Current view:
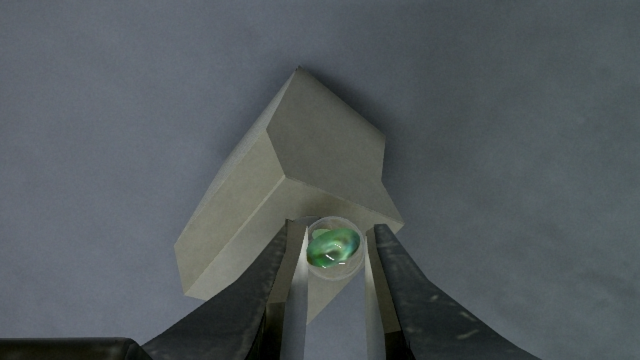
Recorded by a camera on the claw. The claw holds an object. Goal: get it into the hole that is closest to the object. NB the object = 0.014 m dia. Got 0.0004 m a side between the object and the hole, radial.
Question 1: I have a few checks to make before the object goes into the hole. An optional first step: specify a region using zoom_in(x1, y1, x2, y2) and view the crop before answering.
zoom_in(170, 110, 390, 330)
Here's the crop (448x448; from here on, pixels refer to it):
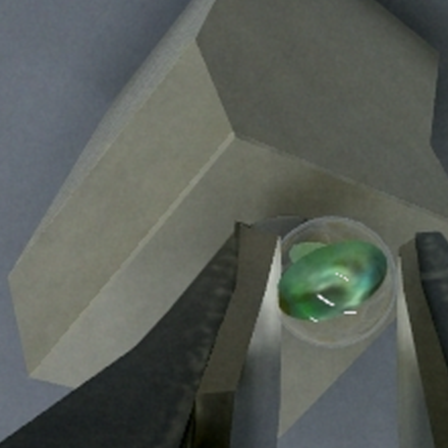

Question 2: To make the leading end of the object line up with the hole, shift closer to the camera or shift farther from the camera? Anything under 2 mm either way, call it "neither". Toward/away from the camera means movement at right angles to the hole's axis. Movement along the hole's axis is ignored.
farther

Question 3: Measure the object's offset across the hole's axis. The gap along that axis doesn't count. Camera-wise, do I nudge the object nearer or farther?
farther

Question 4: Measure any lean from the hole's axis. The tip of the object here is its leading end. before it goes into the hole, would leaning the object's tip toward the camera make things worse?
yes

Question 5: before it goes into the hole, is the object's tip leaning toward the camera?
yes

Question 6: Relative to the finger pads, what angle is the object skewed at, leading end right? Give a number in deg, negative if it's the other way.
-19.8
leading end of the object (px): [311, 234]
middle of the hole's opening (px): [270, 262]
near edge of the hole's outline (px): [253, 223]
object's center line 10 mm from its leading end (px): [341, 303]
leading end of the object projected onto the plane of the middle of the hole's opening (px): [299, 206]
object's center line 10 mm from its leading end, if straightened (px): [340, 299]
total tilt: 3.6°
